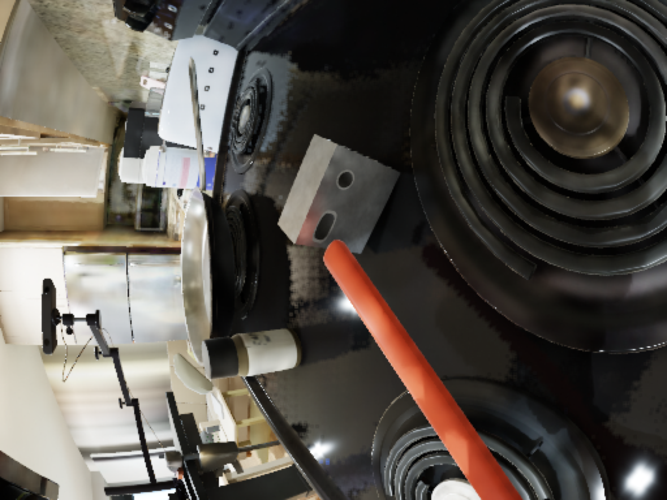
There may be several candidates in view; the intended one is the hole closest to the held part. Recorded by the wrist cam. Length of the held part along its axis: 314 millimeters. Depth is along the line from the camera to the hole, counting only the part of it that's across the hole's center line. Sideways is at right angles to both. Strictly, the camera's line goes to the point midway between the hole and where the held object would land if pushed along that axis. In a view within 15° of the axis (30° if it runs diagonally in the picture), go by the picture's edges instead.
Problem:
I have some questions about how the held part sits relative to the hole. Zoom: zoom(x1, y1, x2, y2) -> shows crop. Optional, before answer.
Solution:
zoom(260, 170, 400, 310)
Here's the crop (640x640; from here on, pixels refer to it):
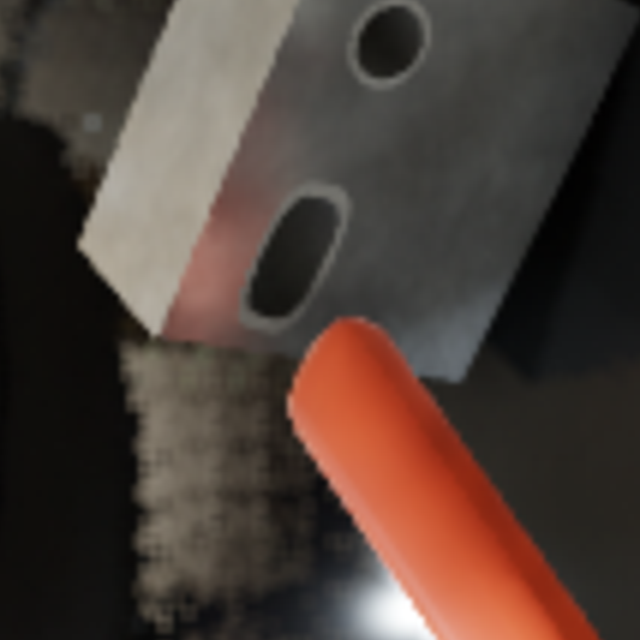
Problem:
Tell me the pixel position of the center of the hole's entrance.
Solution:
(293, 258)
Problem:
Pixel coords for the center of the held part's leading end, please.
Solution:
(321, 353)
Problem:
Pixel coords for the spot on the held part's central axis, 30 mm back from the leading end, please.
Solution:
(431, 515)
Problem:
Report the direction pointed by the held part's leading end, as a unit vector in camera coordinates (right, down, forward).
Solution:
[-0.42, -0.61, 0.67]
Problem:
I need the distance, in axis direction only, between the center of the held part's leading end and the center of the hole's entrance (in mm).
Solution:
12 mm
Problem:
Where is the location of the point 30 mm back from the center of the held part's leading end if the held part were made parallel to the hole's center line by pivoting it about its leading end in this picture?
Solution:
(454, 487)
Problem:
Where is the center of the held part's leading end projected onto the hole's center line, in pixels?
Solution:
(339, 301)
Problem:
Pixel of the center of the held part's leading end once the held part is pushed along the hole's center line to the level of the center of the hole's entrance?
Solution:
(277, 309)
